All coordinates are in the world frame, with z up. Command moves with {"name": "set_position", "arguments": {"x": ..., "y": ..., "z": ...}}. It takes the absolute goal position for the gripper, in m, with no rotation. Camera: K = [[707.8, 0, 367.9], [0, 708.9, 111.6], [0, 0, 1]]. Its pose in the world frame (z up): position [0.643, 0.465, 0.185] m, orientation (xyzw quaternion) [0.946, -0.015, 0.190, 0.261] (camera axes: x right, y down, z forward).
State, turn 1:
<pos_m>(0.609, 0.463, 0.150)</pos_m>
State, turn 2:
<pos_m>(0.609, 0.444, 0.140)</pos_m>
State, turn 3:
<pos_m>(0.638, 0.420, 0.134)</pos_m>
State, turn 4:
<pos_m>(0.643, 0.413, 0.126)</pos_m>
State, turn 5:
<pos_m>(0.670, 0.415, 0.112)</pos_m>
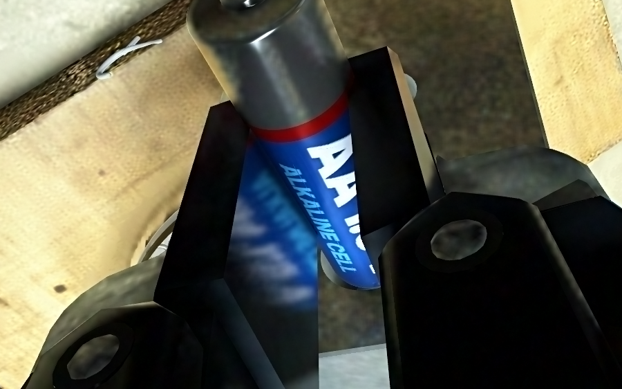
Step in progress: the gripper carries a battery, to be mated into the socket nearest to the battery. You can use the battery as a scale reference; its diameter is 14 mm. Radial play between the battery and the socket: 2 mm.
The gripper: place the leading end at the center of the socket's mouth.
{"name": "set_position", "arguments": {"x": 0.674, "y": 0.407, "z": 0.103}}
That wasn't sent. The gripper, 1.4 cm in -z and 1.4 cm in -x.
{"name": "set_position", "arguments": {"x": 0.656, "y": 0.415, "z": 0.098}}
